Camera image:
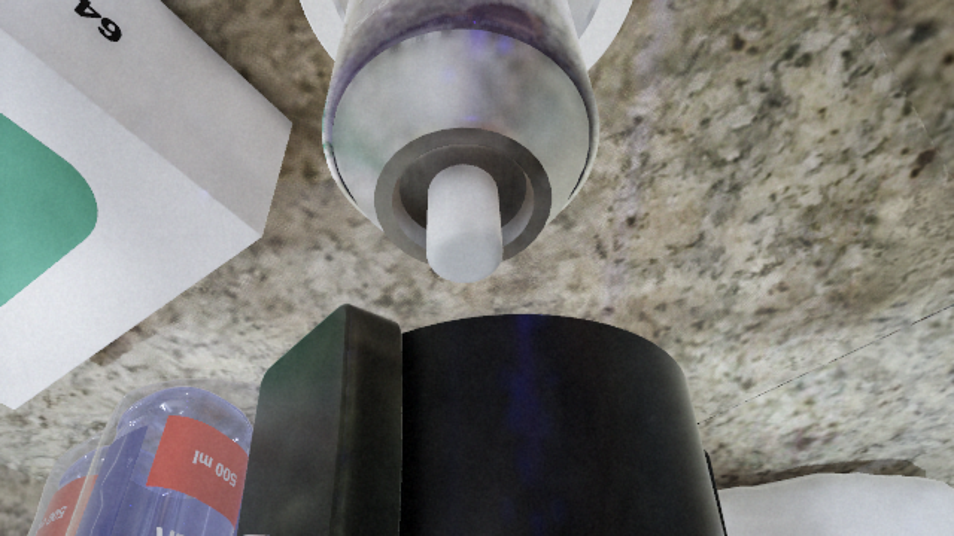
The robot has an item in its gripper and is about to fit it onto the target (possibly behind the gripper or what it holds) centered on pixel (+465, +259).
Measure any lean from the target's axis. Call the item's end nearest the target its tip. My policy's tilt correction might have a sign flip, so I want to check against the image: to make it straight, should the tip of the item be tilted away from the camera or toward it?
The tip should be tilted away from the camera.
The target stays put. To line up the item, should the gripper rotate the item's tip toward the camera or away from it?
Rotate the tip 10° away from the camera.
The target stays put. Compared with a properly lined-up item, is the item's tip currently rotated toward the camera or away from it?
The tip is rotated 10° toward the camera.
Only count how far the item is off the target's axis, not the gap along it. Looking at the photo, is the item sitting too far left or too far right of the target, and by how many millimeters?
Too far right, 4.2 mm
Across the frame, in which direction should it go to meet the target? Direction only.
left
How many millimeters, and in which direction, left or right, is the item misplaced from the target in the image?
4.2 mm, right
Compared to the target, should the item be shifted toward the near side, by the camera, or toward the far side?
Toward the near side, 8.4 mm.
